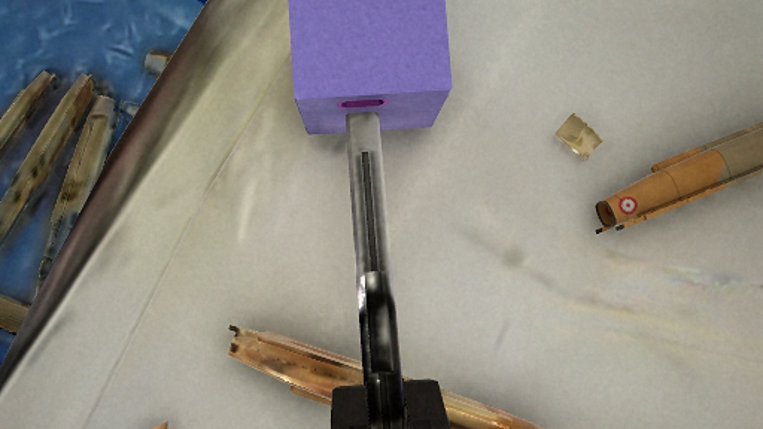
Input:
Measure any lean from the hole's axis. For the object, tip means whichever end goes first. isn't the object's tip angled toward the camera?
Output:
no

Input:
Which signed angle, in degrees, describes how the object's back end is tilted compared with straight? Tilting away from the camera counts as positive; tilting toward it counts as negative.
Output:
-17°

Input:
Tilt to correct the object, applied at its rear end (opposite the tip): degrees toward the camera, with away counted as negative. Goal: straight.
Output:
-17°
